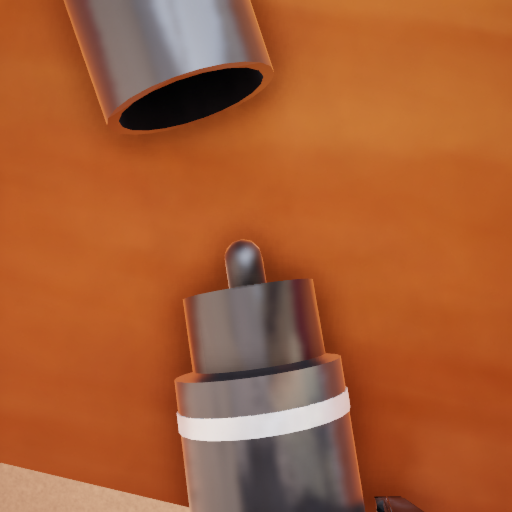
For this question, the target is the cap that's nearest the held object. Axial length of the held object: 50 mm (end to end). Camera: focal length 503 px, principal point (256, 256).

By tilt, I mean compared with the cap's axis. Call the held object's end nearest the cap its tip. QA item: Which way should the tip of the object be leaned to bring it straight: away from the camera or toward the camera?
The tip should be leaned 9° toward the camera.
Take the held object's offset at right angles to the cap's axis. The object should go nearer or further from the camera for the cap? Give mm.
Nearer, 4 mm.
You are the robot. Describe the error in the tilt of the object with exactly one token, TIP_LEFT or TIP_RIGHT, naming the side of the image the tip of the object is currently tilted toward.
TIP_RIGHT
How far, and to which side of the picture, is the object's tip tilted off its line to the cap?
11° to the right
